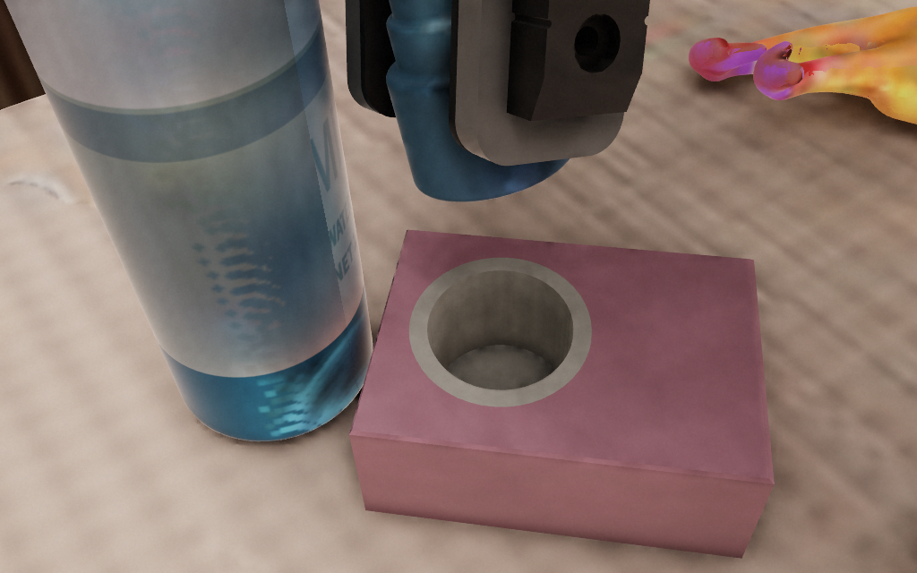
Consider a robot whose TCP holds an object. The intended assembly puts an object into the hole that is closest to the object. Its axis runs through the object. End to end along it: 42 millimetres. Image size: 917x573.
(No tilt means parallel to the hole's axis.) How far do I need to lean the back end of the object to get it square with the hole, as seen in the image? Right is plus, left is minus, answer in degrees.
12.0°

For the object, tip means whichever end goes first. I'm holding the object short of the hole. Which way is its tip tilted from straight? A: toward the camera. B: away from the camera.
A

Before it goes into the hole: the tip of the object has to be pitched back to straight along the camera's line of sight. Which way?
Away from the lens

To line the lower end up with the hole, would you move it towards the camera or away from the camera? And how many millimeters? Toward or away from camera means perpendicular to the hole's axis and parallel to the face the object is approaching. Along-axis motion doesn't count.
4 mm towards

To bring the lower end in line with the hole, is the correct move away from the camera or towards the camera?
Towards

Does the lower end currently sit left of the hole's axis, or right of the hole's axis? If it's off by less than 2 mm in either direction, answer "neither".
neither

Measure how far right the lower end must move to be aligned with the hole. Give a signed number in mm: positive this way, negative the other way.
1
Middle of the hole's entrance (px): (500, 326)
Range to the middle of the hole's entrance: 15.1 cm
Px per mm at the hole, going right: 6.0
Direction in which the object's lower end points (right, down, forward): [0.23, 0.84, 0.49]
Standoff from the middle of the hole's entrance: 32 mm
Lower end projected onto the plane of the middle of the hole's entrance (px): (494, 308)
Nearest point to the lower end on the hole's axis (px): (500, 182)
